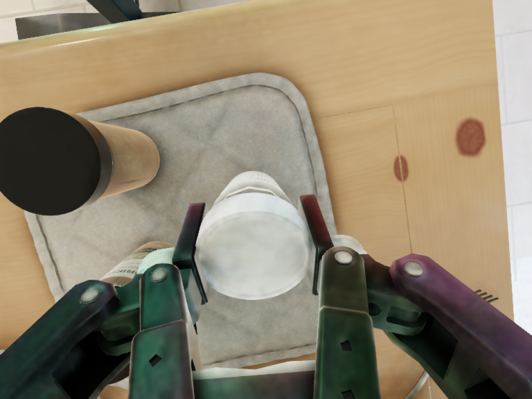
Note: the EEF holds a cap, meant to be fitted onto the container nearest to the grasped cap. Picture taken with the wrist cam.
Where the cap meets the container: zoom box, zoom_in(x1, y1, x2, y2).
zoom_in(140, 150, 330, 340)
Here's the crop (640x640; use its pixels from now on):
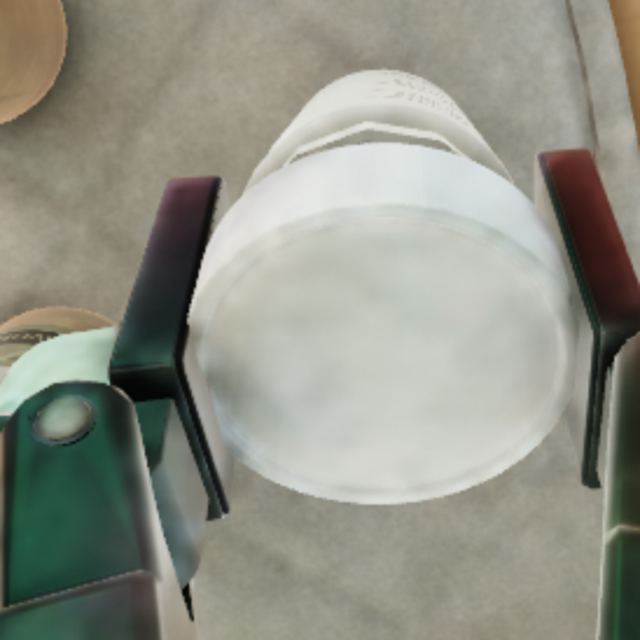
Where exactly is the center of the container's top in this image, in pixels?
(380, 271)
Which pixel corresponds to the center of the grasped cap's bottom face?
(384, 299)
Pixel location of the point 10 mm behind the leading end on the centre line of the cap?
(385, 357)
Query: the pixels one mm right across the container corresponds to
8.0
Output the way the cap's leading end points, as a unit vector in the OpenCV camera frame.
[-0.05, -0.51, 0.86]
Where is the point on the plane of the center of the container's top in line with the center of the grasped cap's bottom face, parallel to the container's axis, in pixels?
(382, 274)
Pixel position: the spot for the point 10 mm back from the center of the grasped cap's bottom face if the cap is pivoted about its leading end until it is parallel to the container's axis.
(385, 325)
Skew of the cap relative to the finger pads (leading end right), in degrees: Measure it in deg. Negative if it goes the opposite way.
0
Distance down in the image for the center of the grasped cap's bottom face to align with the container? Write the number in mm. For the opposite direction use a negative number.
0
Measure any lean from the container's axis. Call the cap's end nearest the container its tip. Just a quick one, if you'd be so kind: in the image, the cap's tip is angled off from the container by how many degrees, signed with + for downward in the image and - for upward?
-22°
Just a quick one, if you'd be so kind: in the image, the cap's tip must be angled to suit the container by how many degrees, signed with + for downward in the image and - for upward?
+22°
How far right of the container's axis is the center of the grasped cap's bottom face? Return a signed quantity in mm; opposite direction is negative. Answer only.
0
